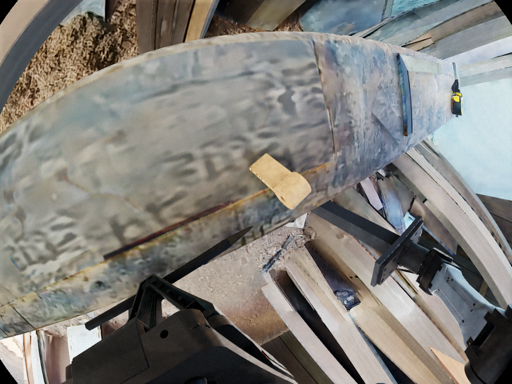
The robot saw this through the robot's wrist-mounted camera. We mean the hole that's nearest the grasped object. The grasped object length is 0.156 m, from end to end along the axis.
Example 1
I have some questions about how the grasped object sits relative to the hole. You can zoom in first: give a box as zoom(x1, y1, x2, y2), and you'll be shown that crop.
zoom(220, 170, 320, 270)
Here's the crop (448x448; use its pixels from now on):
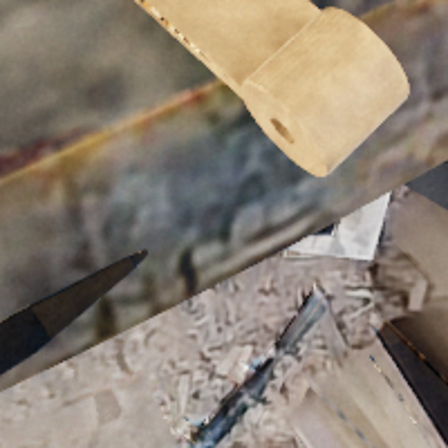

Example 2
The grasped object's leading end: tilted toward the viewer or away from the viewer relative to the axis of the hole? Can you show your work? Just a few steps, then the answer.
If it were straight, the grasped object would be seen about 87° from end-on
It's seen about 79° from end-on
Its back end leans 87 - 79 = 8° toward the viewer, so its leading end points away from the viewer
Final answer: Away

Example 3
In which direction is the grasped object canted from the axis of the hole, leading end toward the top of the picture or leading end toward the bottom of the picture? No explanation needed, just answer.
Down

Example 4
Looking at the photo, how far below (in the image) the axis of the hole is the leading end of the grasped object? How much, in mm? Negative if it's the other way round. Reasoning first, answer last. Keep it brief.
Leading end at (147, 251), hole at (282, 131)
Gap along the axis ≈ 29.1 mm
Pushed straight in, it lands at (281, 129)
Its miss has a component of 2.1 px toward the top of the picture
Scale that way ≈ 6.21 px/mm
Offset = 2.1 / 6.21 = 0.3 mm
Final answer: -0.3

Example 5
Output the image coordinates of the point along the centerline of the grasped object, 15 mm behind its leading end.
(67, 304)

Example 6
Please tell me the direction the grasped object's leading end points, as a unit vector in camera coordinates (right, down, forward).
[0.81, -0.51, 0.29]

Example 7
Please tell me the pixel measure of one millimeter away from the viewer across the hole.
1.5

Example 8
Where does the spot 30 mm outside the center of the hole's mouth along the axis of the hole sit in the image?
(144, 257)
